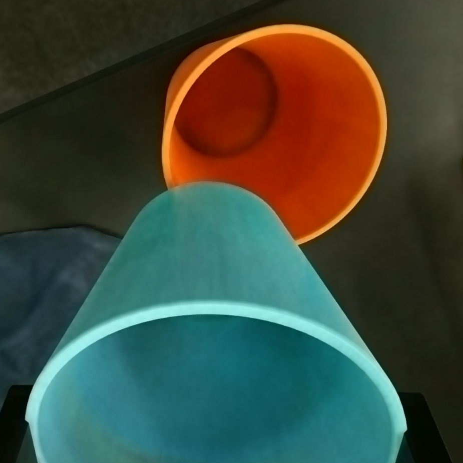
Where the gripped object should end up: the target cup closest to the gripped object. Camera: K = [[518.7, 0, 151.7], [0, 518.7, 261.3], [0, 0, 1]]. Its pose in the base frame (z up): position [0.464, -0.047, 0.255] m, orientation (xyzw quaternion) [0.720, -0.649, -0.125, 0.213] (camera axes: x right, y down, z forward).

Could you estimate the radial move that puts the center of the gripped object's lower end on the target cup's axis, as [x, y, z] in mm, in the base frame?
[35.4, -21.0, 0.0]

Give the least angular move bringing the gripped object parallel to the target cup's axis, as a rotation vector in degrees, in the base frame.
[10, 4, 0]

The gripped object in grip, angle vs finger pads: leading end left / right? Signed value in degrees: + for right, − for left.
0

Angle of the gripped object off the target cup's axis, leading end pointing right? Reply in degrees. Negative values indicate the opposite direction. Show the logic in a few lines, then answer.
Leading end at (205, 254)
50 mm back along its center line: (207, 349)
If it were straight, that would be at (241, 341)
The difference has a component of 33.2 px left
At about 3.73 px/mm, that's 33.2 / 3.73 = 8.9 mm
Its rear end leans asin(8.9 / 50) = 10° that way, so its leading end points right
Answer: 10

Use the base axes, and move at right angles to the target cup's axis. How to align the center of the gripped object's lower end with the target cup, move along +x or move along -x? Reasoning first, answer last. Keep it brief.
Move right ≈ 25.3 mm, along [0.13, -0.99, 0.00]
Move down in the image ≈ -32.4 mm, along [-0.99, -0.13, 0.00]
x: 25.3 × 0.13 + -32.4 × -0.99 = 35.4 mm
Answer: +x

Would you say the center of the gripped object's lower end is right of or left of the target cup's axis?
Left

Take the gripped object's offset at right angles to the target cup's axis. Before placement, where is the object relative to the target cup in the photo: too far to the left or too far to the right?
It's too far to the left.

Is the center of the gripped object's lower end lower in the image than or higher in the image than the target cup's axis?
Lower

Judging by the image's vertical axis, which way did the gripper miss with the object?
Down

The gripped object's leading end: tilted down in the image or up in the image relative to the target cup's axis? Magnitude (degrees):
3° up

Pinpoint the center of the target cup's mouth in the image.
(275, 149)

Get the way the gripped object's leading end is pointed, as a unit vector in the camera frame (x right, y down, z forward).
[0.08, -0.52, 0.85]

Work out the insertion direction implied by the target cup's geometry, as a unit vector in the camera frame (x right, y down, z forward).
[-0.10, -0.47, 0.88]

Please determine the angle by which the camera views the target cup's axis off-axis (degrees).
24

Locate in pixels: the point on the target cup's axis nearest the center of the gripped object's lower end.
(288, 161)

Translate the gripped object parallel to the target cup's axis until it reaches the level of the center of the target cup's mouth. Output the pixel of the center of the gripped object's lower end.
(199, 238)
